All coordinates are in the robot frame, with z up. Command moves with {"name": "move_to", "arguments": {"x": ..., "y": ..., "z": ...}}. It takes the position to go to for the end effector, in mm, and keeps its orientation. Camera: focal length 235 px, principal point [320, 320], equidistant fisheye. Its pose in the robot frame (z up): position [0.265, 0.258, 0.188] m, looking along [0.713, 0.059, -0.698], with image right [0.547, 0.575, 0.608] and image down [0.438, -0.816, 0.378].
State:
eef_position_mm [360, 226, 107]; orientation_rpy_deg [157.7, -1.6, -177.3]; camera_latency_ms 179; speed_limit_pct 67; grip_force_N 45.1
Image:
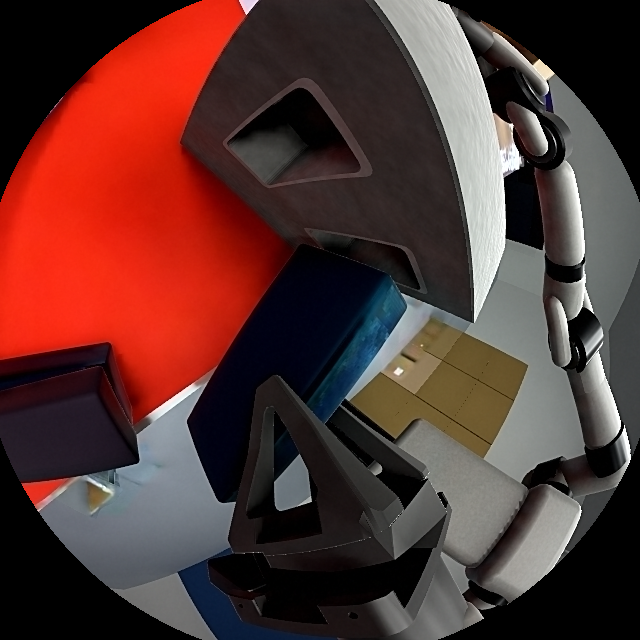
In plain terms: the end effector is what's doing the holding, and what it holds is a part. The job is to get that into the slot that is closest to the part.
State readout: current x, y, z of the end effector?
[360, 226, 107]
